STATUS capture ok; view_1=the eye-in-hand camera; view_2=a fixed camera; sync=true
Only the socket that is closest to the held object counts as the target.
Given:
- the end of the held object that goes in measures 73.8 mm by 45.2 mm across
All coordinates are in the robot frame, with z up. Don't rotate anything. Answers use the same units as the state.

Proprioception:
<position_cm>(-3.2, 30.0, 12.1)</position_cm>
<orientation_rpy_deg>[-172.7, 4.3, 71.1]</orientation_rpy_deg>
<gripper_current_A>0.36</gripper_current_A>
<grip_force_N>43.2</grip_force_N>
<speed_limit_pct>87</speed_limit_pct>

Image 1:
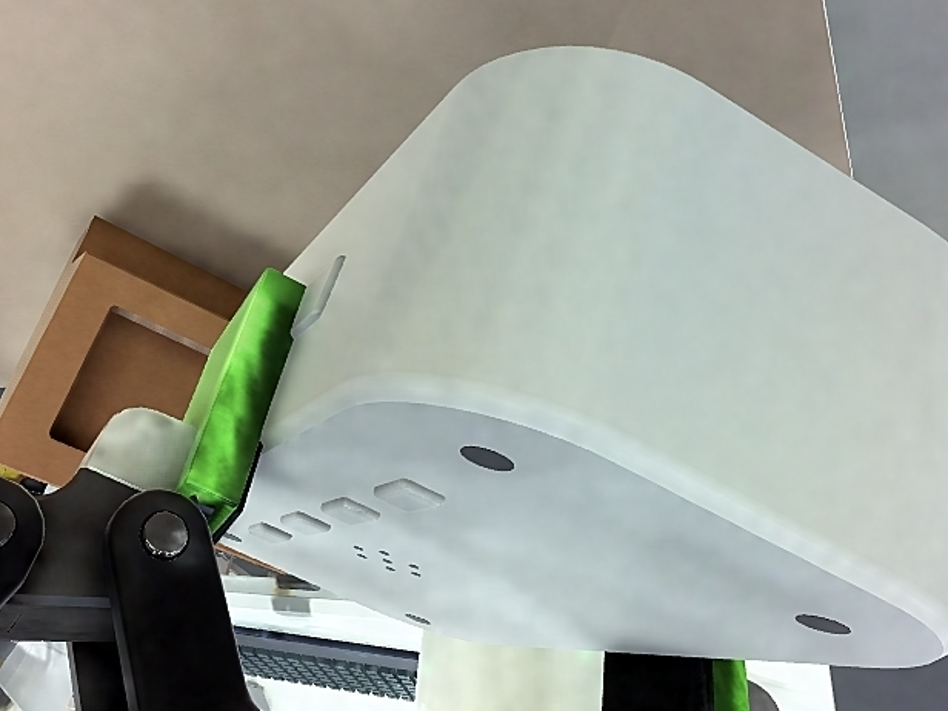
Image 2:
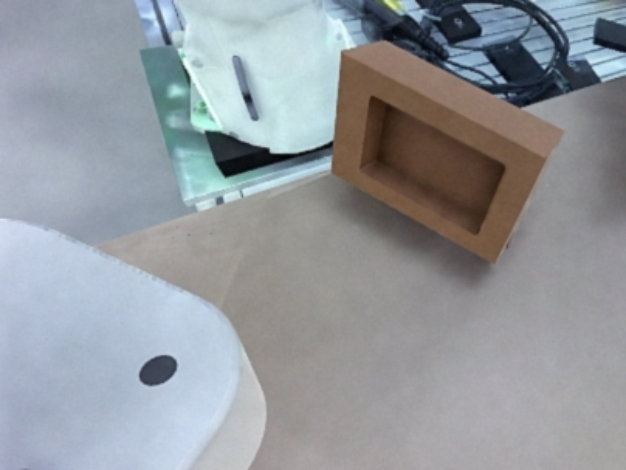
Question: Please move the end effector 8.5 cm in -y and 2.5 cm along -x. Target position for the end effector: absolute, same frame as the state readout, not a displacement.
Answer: (-5.7, 21.5, 12.1)
